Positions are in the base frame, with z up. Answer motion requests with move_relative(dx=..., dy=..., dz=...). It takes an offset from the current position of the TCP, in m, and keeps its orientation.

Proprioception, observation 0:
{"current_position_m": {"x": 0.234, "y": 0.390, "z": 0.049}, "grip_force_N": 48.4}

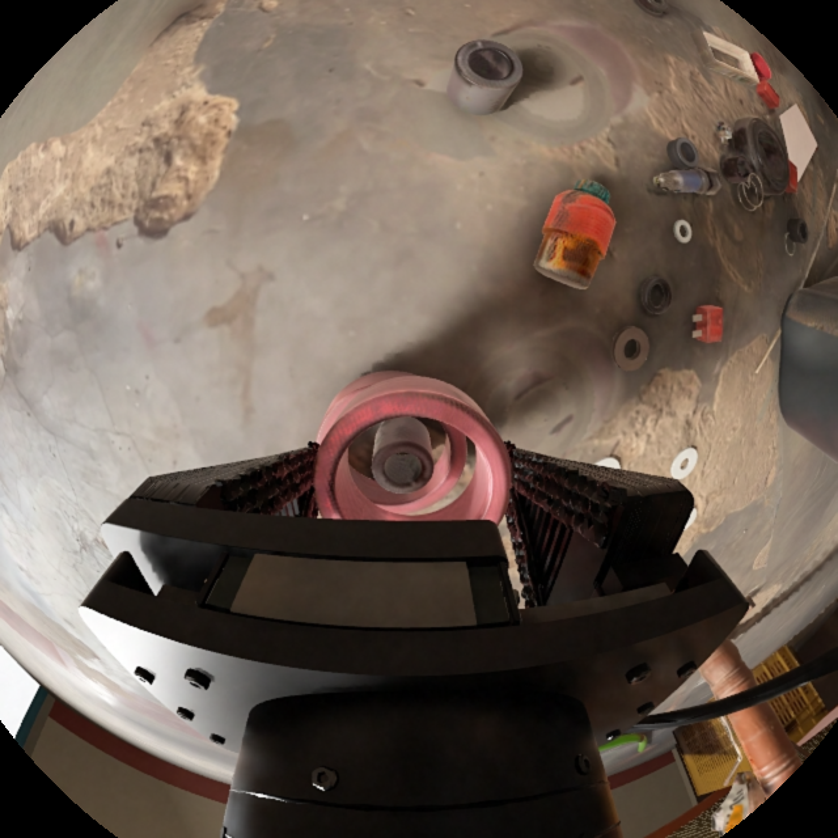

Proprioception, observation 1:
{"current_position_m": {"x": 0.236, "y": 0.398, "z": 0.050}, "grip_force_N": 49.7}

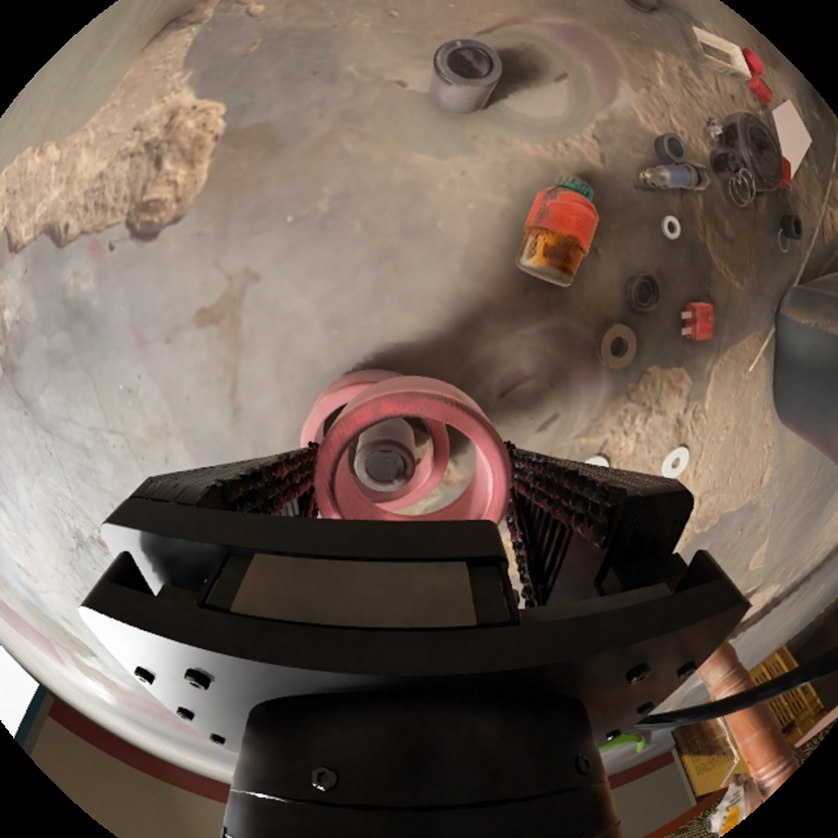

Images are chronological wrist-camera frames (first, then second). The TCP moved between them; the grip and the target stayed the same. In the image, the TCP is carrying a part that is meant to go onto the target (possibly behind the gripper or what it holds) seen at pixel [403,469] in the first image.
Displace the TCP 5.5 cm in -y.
move_relative(dx=0.000, dy=-0.055, dz=0.000)

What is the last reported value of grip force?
49.7 N
